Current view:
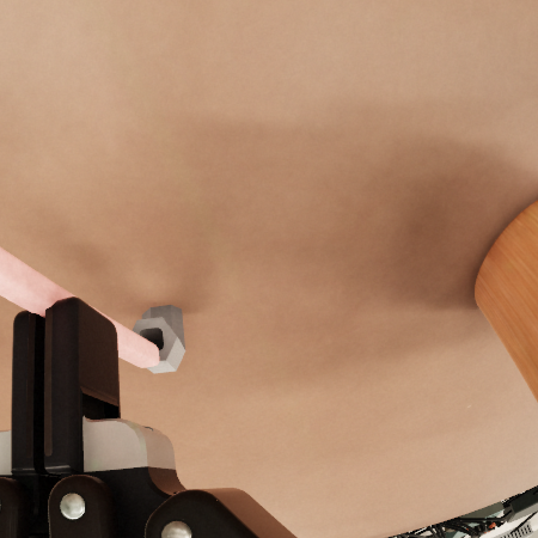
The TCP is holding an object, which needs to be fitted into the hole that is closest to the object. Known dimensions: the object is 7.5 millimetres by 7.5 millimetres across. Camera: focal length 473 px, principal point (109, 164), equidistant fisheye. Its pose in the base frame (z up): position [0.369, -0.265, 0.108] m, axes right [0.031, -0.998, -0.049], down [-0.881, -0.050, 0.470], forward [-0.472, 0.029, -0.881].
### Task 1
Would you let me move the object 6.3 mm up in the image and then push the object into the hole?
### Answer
Not yet. Swing the object's rear end 13 deg right and 5 deg down in the image, pivoting on its leading end. Then make that move, and slide it straight in.

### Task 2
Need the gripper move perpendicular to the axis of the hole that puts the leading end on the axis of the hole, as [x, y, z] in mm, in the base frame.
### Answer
[3.2, 0.3, -5.4]

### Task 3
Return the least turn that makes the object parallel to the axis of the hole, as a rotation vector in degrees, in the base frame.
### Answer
[8, -4, -11]

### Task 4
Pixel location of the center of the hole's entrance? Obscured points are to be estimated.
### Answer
(151, 339)

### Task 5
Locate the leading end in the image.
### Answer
(150, 357)

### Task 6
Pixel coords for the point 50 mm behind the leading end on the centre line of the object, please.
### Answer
(72, 314)

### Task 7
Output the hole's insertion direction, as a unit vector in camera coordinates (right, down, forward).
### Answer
[0.23, 0.51, 0.83]

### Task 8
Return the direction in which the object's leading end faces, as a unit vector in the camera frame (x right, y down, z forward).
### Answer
[0.45, 0.54, 0.71]

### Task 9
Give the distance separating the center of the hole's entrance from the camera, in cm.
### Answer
16.2 cm

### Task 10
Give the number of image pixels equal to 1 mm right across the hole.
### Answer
3.0

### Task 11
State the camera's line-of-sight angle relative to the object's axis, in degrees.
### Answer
25 deg

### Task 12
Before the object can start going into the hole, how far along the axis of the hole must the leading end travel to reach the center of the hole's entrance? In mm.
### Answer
Can't tell exactly when looking along the axis: about 0 to 6 mm. A side view would settle it.

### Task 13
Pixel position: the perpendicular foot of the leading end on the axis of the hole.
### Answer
(150, 339)

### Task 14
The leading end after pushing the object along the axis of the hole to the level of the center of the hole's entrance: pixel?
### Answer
(151, 358)
